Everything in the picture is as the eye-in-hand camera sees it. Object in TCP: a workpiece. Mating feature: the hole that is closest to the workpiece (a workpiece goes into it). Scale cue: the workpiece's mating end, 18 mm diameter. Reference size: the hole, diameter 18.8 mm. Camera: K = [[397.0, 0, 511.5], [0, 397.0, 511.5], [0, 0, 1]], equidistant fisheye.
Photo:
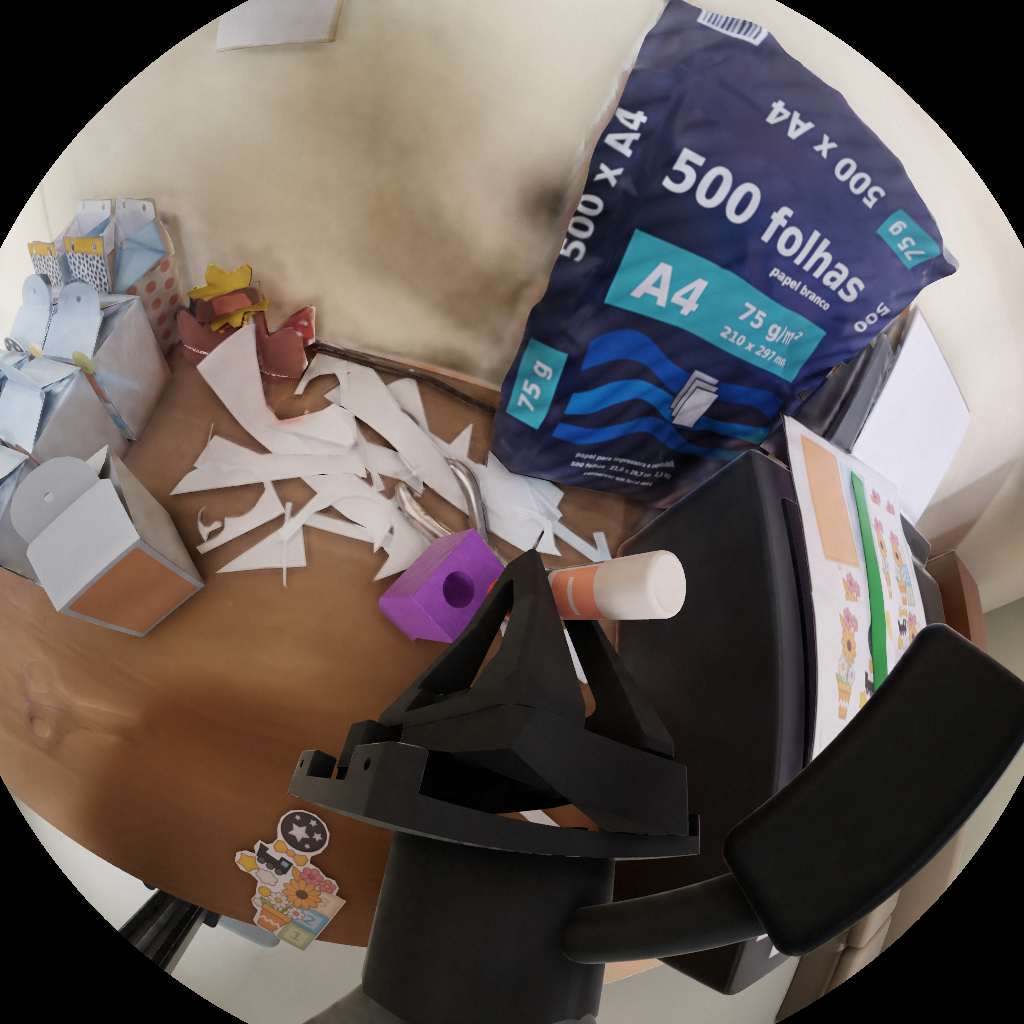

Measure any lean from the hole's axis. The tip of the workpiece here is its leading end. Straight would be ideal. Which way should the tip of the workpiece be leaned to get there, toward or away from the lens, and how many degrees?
Toward the lens, 6.5°
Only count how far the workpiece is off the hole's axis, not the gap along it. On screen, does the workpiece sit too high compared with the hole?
No
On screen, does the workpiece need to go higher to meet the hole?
Yes
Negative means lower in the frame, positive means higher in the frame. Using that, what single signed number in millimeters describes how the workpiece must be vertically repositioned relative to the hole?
+5 mm
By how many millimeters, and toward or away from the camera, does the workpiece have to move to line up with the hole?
2 mm away from the camera.
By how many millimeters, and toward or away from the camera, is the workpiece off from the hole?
2 mm toward the camera.
